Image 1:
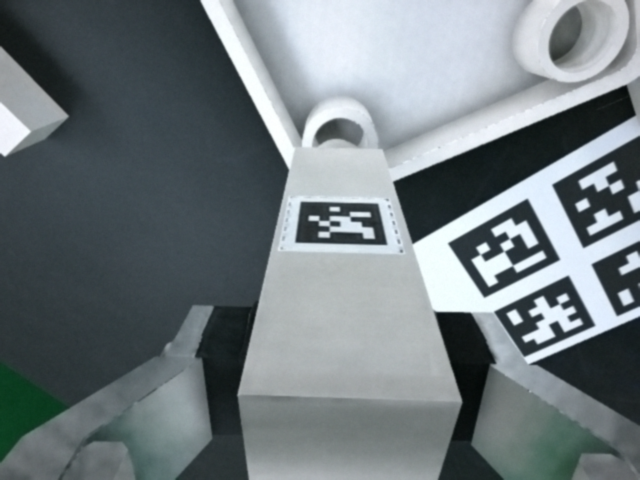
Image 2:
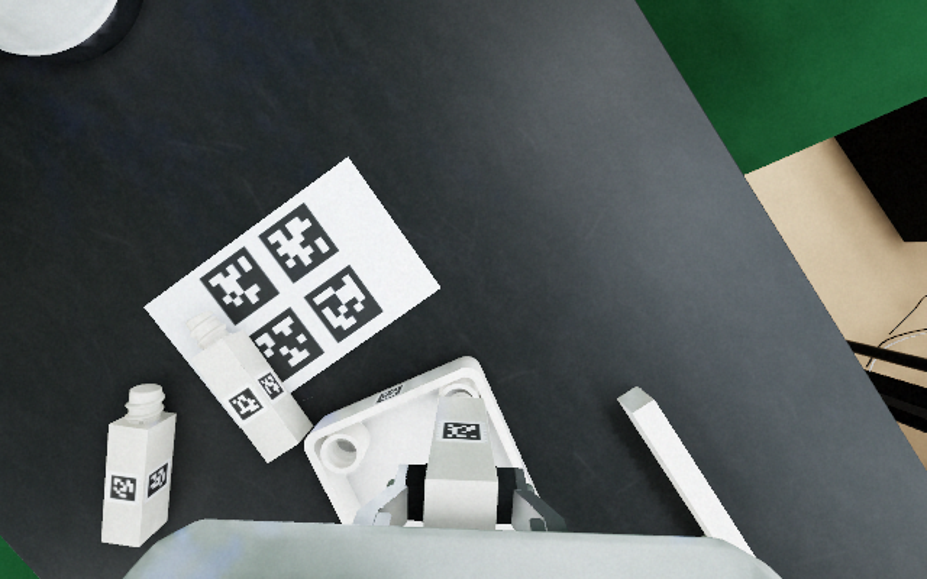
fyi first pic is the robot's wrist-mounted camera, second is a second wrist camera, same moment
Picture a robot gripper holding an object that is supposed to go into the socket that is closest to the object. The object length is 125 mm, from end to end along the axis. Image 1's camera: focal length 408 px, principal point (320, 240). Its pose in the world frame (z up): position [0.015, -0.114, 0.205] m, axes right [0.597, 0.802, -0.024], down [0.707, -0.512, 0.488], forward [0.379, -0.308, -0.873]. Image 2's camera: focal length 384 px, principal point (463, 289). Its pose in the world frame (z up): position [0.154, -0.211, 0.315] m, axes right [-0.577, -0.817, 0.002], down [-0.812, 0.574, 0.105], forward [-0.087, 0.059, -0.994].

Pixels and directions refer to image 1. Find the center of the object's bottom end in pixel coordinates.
(336, 162)
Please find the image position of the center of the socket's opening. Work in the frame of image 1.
(340, 146)
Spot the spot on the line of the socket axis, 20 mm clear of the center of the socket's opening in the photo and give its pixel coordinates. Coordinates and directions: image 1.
(341, 161)
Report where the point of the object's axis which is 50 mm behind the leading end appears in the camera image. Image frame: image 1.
(337, 220)
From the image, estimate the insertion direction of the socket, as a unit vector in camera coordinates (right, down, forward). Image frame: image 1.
[0.02, -0.49, 0.87]
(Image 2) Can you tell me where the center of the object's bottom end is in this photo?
(460, 405)
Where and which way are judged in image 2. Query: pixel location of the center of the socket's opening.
(458, 403)
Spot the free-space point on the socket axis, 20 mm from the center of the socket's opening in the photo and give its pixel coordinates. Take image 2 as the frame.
(458, 415)
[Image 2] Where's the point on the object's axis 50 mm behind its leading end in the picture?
(460, 435)
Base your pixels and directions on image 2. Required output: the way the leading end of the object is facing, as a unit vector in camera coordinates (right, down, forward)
[0.00, -0.06, 1.00]
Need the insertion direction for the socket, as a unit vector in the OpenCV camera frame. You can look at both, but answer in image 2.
[0.00, -0.11, 0.99]
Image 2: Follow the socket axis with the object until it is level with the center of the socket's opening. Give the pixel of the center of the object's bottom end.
(461, 399)
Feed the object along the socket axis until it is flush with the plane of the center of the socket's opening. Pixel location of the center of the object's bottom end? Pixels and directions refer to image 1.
(335, 154)
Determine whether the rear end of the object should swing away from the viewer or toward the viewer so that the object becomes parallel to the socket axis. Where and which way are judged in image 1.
Toward
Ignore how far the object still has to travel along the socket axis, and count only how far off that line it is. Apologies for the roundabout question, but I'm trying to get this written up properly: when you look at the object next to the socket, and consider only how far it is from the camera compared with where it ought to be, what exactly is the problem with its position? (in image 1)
It's too far from the camera
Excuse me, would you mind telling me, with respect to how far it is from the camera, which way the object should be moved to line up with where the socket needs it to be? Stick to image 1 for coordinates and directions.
Nearer the camera
